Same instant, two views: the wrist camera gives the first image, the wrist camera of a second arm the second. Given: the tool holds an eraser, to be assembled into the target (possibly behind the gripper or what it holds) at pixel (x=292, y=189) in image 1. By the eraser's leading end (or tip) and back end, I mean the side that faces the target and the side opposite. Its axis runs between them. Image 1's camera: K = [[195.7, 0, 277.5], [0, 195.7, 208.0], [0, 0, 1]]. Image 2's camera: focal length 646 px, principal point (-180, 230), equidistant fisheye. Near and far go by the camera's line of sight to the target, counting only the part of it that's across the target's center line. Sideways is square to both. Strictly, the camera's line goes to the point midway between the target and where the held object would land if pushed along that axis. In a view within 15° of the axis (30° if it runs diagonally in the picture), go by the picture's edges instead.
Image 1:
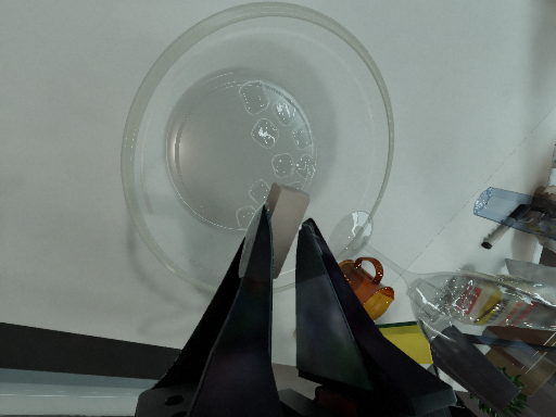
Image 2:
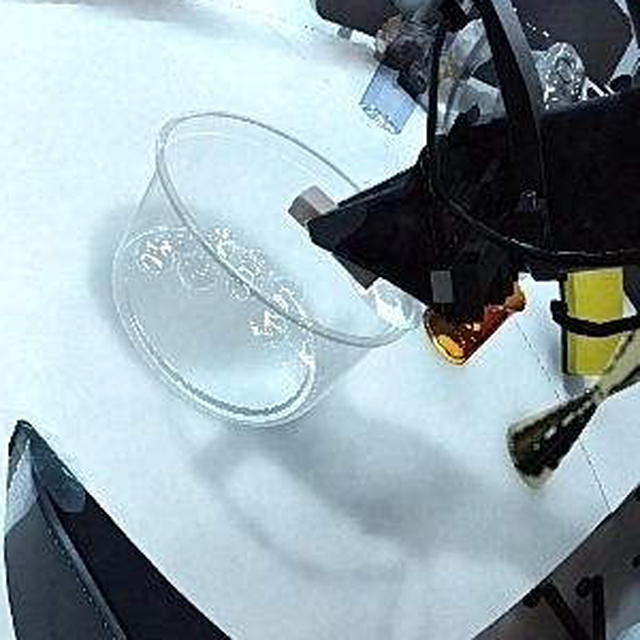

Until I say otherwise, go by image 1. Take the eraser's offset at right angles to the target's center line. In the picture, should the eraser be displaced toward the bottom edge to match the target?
No
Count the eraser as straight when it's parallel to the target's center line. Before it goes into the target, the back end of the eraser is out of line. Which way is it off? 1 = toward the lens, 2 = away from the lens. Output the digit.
1
